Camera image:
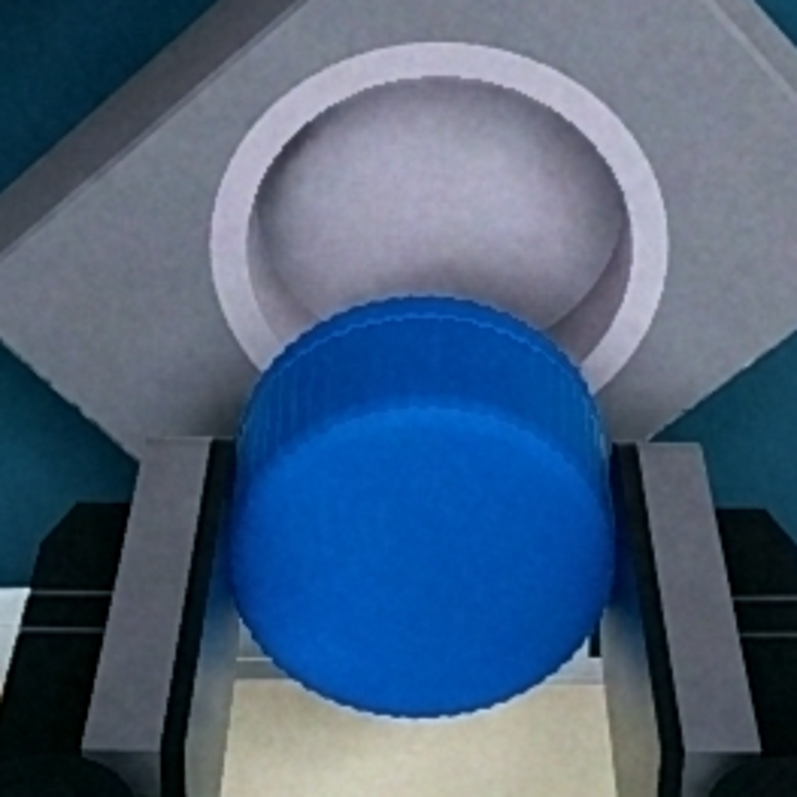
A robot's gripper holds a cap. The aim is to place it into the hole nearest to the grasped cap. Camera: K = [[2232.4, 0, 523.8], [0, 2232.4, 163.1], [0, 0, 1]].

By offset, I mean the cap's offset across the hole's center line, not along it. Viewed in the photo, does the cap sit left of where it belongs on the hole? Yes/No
Yes
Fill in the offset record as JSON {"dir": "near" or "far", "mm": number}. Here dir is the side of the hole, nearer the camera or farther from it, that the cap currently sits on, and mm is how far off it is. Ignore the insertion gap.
{"dir": "far", "mm": 17}
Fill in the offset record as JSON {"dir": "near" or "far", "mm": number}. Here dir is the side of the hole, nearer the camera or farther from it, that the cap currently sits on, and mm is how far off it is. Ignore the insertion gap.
{"dir": "far", "mm": 17}
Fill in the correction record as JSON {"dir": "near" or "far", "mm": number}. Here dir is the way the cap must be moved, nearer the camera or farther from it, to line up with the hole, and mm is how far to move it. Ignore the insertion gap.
{"dir": "near", "mm": 17}
